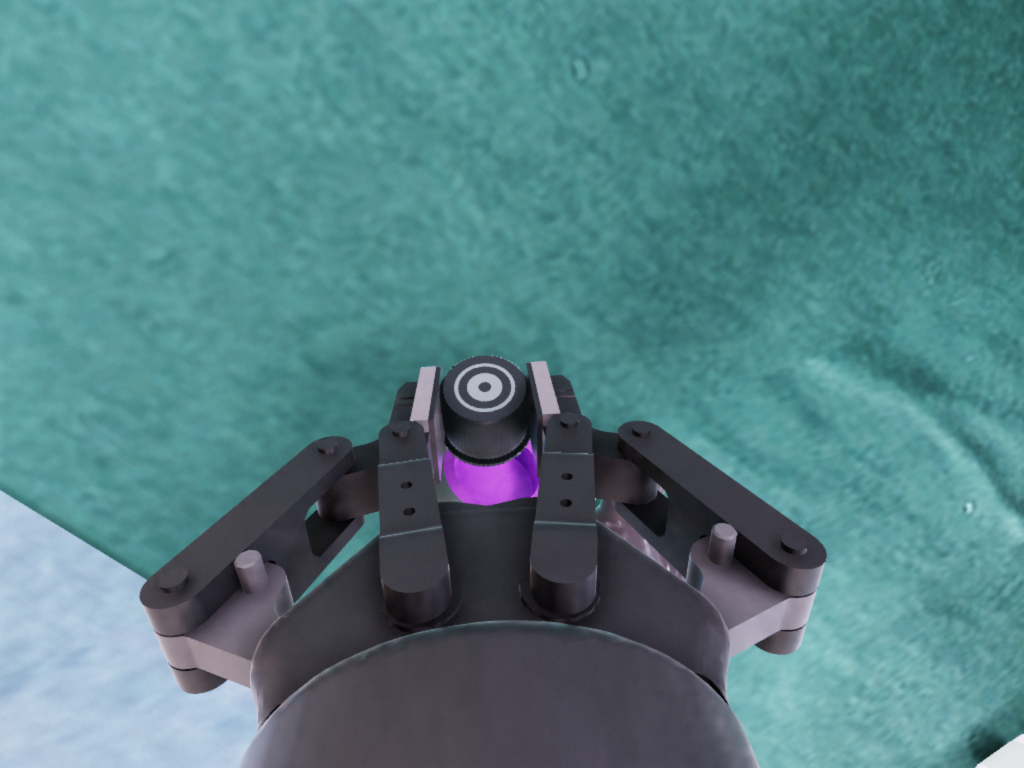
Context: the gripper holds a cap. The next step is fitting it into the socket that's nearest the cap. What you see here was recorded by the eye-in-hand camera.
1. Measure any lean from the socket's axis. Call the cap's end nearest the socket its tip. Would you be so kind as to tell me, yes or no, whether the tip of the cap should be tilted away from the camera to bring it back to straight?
No
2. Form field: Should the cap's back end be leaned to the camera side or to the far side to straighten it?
The back end should be leaned 9.0° to the far side.
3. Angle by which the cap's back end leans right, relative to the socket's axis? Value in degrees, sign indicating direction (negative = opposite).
-10.6
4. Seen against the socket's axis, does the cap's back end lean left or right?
left
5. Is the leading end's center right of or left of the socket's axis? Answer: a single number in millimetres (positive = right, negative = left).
-8.8
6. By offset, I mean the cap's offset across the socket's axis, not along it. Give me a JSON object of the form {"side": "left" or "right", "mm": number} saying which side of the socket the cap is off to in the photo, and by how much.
{"side": "left", "mm": 8.8}
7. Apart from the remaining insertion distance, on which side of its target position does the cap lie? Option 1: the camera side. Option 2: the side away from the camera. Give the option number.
1
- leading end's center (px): (486, 426)
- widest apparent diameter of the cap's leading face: 93 px
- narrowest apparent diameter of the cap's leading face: 77 px
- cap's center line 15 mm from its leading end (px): (485, 400)
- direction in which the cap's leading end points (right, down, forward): [-0.01, 0.61, 0.79]
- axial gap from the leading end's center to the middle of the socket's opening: 24.7 mm
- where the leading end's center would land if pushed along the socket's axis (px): (473, 467)
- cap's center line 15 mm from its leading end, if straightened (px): (495, 397)
